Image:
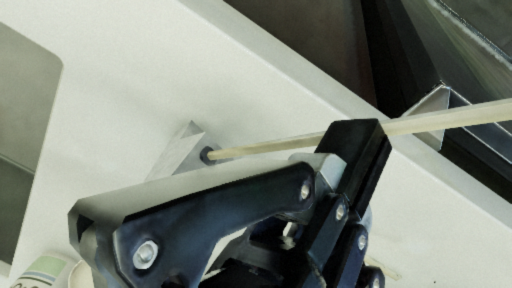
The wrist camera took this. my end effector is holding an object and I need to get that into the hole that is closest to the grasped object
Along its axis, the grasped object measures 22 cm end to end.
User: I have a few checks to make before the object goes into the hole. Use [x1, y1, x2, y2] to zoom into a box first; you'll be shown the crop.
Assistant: [150, 110, 250, 210]
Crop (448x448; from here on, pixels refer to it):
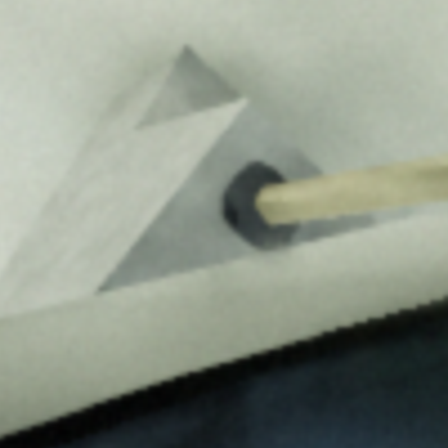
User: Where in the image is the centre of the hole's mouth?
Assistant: [263, 206]
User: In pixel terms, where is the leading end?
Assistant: [270, 205]
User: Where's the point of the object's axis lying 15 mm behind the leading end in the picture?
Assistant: [353, 192]
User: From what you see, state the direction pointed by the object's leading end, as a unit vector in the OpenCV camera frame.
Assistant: [-0.76, 0.13, 0.63]
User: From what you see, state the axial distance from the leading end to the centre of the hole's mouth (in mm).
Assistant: 2.4
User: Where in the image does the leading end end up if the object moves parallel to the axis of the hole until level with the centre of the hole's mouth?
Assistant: [262, 206]
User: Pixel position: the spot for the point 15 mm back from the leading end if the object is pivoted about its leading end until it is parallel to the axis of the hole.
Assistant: [325, 197]
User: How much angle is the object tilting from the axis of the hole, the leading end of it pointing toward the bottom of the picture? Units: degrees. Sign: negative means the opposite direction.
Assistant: 0
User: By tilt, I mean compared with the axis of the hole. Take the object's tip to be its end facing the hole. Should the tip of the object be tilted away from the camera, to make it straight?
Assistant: Yes
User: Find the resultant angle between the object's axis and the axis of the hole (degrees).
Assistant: 17
